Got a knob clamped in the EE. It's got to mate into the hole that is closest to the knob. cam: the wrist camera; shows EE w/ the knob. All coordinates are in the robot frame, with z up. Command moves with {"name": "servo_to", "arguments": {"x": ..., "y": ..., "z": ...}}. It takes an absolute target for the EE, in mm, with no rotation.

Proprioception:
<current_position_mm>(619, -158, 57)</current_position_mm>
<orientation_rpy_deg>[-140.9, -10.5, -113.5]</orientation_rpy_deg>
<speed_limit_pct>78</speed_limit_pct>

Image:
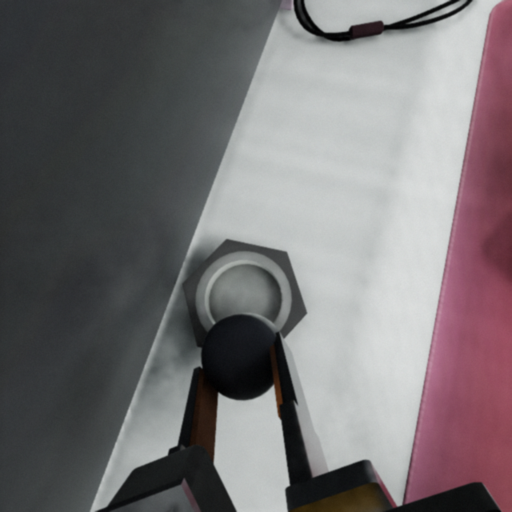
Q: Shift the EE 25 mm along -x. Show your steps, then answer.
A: Now at (619, -158, 57)
Move by (-25, 0, 0)
x: 619 - 25 = 594
y: -158 + 0 = -158
z: 57 + 0 = 57
=> {"name": "servo_to", "arguments": {"x": 594, "y": -158, "z": 57}}
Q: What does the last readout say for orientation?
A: [-140.9, -10.5, -113.5]
